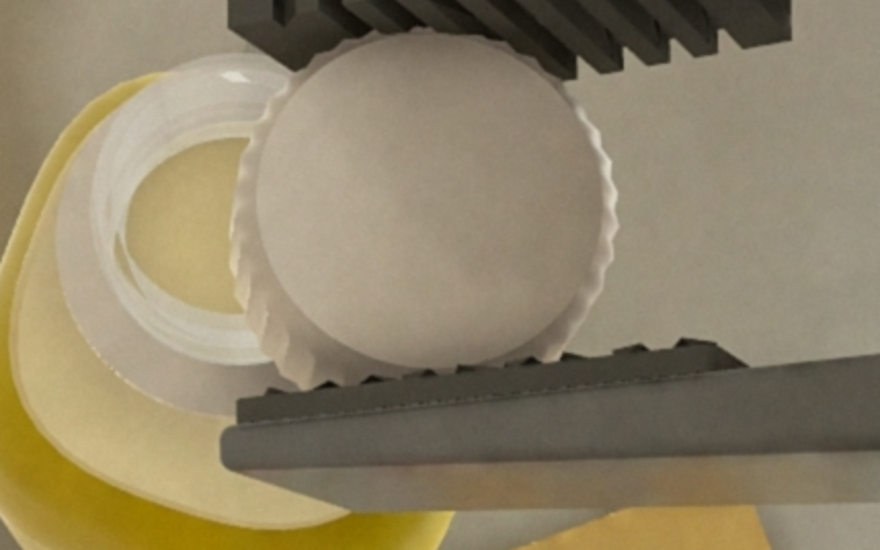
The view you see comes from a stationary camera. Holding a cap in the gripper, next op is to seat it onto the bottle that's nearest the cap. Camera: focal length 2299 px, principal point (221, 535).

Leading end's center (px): (408, 255)
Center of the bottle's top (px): (238, 190)
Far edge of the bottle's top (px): (254, 52)
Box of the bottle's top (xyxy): [93, 53, 383, 330]
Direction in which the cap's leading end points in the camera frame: [-0.03, 0.16, 0.99]
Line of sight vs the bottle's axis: 18.6 degrees
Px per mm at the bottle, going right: 11.5
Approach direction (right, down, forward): [0.01, 0.18, 0.98]
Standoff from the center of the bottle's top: 4 mm
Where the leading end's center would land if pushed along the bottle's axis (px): (404, 270)
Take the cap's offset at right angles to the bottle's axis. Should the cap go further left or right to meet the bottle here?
left
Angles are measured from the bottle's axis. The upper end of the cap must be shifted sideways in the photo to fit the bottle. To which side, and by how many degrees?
Left, 2.3°
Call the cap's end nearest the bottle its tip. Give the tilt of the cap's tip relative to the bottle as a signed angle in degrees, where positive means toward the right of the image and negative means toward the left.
-2.3°
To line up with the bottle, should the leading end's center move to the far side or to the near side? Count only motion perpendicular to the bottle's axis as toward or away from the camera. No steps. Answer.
Far side
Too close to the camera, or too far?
Too close.
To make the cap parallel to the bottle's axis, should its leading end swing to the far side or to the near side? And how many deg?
0.4 degrees to the near side
